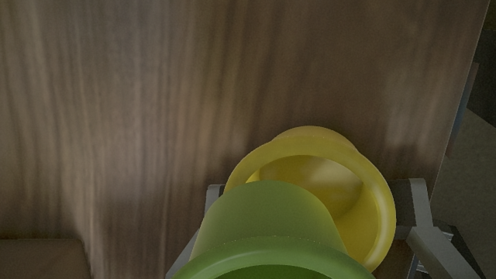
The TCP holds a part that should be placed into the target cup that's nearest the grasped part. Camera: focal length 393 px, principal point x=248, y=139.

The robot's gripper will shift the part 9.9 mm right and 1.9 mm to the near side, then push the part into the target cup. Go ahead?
Not yet. Tilt the part's rear end 10 degrees left, pivoting on its leading end. Then make that move, and push it straight in.

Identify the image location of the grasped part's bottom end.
x=267, y=240

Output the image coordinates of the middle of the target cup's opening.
x=304, y=221

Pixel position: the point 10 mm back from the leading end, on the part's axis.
x=268, y=262

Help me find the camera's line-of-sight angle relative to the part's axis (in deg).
35 degrees

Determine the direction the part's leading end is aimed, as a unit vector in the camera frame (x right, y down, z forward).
[0.02, -0.36, 0.93]

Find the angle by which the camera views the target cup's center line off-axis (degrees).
30 degrees

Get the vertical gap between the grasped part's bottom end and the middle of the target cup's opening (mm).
11.8 mm

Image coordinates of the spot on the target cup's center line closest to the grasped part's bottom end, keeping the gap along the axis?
x=302, y=242

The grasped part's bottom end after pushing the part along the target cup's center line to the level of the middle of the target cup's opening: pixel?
x=272, y=220
